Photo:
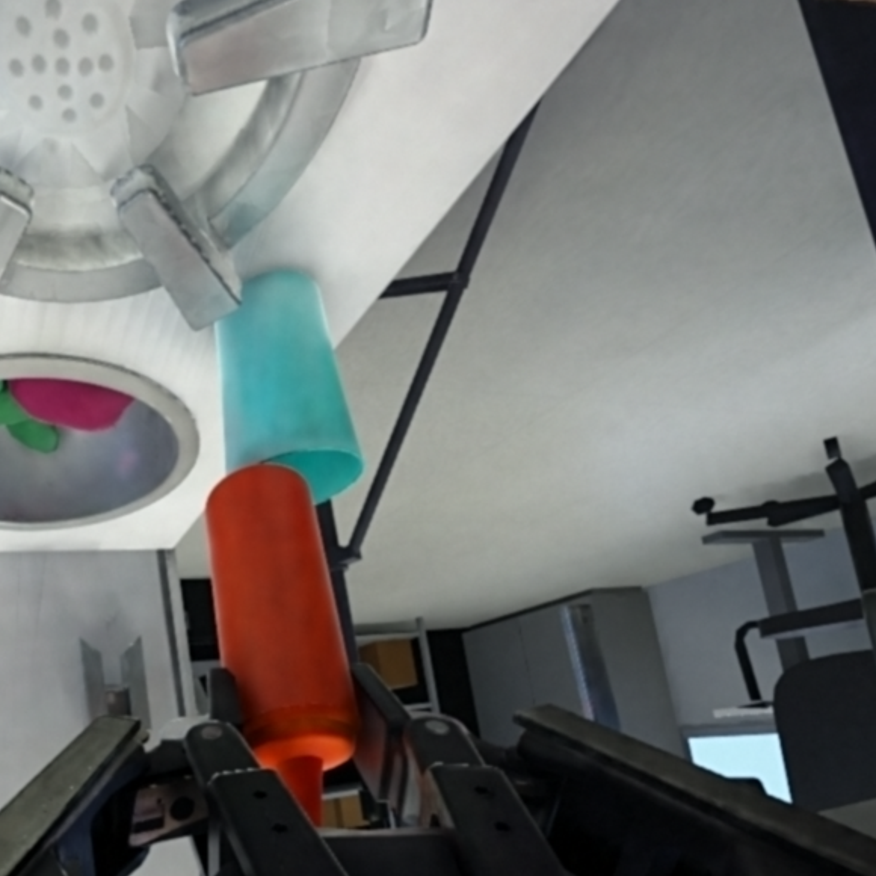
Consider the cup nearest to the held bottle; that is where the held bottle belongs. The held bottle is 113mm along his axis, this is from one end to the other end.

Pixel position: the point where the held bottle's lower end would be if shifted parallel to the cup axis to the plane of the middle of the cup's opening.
(252, 477)
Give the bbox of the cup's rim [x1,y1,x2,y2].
[229, 450, 361, 511]
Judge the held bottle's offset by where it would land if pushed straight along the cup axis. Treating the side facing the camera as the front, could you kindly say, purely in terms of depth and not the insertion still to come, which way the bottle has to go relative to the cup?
Toward the back
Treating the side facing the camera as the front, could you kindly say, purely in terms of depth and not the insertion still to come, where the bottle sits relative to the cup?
In front of it
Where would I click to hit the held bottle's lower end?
(257, 504)
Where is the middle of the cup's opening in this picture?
(294, 484)
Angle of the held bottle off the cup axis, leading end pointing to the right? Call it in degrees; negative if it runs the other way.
-1
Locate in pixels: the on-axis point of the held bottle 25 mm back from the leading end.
(266, 561)
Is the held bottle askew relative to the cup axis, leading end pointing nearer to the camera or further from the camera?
Further
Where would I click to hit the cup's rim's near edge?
(291, 453)
